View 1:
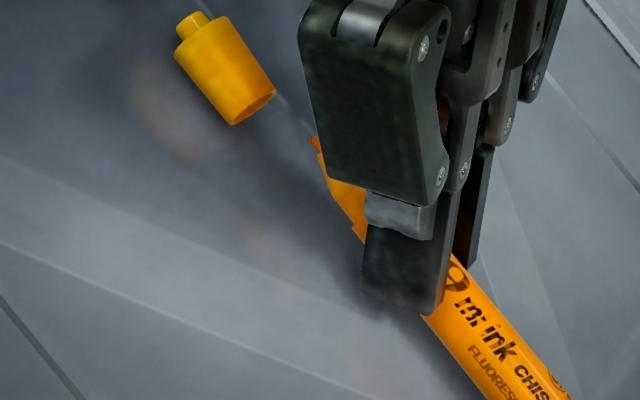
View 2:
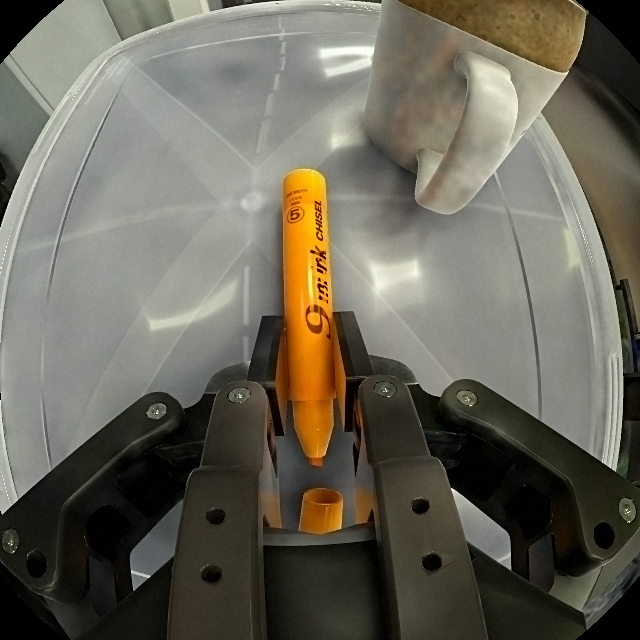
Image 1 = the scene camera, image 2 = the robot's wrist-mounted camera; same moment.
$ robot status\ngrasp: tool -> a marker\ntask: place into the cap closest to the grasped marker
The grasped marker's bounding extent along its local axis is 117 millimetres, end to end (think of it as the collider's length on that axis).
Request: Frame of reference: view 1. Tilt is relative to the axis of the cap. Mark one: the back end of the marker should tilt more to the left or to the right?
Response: left
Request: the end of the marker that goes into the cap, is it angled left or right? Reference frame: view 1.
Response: left
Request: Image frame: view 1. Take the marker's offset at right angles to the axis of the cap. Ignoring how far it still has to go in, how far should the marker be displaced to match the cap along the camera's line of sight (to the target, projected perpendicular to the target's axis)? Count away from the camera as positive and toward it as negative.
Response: +1.5 mm
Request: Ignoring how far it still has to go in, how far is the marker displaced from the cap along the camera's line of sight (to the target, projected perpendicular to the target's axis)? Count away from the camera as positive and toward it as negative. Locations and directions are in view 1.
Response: -1.5 mm
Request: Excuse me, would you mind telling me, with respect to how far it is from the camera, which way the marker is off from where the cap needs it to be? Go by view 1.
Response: Too near the camera
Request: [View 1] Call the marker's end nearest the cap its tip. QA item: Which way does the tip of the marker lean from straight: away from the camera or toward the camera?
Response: The tip leans 7° toward the camera.
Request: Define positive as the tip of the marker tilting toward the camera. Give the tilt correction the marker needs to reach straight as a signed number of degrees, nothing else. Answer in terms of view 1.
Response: -7
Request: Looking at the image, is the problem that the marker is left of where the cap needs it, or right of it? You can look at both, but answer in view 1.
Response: It's right of it.
